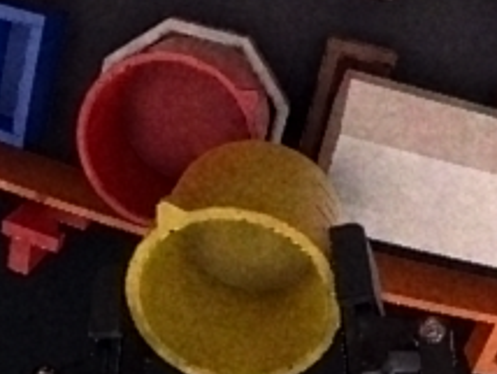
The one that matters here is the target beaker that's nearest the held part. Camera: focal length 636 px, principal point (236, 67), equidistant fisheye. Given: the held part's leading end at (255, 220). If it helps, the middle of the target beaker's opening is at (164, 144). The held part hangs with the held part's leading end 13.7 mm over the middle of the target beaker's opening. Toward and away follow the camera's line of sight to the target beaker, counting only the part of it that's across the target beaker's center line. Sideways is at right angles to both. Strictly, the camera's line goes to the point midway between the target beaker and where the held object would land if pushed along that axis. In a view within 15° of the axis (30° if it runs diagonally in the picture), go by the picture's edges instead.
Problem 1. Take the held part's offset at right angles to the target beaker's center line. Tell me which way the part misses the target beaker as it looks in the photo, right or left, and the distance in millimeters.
Right, 33.5 millimeters

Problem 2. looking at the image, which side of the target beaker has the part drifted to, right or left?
right

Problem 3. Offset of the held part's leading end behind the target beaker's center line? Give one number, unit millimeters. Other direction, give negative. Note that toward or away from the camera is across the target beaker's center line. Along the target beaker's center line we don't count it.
2.8

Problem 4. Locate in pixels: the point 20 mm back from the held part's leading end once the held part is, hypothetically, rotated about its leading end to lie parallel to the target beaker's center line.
(248, 250)

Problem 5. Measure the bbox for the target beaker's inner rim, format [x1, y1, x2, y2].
[84, 60, 249, 223]

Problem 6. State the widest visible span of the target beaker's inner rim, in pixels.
170 px

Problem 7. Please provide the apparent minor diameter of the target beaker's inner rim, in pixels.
156 px

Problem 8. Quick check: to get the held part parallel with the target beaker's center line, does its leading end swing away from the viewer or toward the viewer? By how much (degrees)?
away, 4 degrees

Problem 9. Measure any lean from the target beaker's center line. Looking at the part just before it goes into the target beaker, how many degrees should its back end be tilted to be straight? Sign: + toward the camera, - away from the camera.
+4°

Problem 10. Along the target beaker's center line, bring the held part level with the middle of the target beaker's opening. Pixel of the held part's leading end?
(260, 203)

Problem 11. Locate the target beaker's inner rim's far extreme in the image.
(131, 213)

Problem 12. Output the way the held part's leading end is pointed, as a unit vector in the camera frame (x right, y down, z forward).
[0.15, -0.22, 0.96]

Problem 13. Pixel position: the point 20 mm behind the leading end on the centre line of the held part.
(245, 255)
